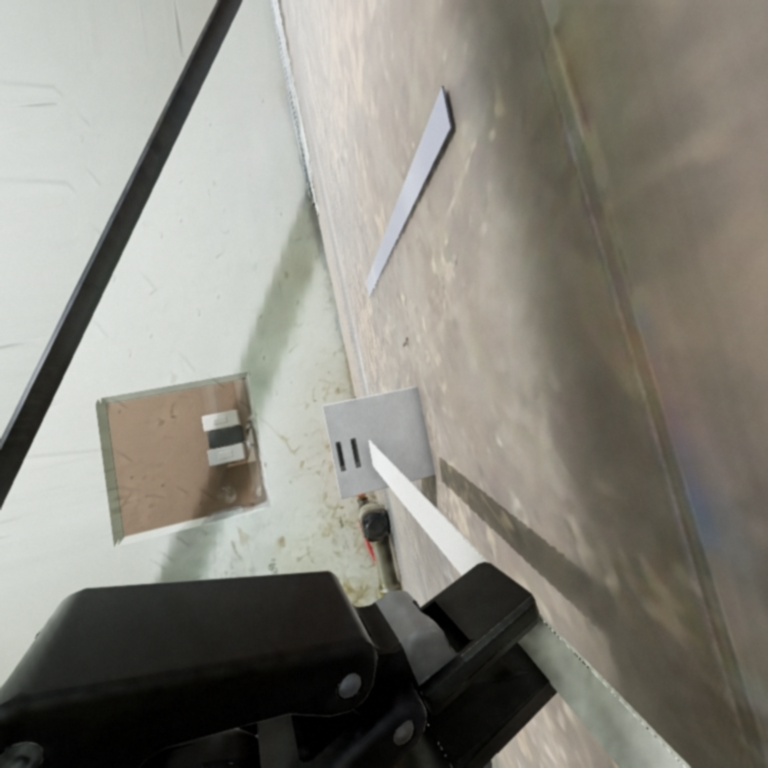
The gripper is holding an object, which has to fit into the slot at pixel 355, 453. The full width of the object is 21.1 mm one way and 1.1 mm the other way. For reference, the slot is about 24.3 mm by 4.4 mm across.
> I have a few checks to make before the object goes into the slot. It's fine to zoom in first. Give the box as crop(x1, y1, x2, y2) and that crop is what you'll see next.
crop(330, 420, 430, 520)
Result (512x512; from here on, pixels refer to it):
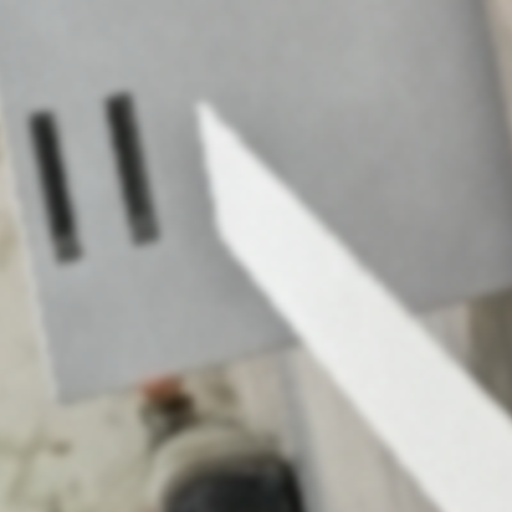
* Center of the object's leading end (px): (212, 169)
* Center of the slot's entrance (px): (132, 169)
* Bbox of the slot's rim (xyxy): [103, 91, 160, 246]
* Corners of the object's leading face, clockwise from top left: (196, 104), (204, 102), (227, 234), (220, 236)
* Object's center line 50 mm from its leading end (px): (322, 293)
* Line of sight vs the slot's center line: 10°
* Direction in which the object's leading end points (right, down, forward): [-0.30, -0.11, 0.95]
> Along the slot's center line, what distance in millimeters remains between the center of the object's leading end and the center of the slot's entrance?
Hard to tell when looking along the axis: roughly 20 to 50 mm. A side view would help.
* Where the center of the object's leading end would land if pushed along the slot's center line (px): (187, 145)
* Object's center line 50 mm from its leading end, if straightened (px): (275, 232)
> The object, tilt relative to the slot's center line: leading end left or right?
Left
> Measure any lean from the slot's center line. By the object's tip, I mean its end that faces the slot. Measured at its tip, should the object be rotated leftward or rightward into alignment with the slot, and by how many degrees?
Rightward, 7°
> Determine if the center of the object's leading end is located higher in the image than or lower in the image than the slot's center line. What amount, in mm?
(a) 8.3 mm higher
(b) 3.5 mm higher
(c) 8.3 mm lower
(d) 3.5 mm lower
b
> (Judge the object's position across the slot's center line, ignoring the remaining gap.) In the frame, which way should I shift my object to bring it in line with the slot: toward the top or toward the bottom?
bottom
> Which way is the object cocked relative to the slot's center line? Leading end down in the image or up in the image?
Up
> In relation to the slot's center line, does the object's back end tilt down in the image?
Yes
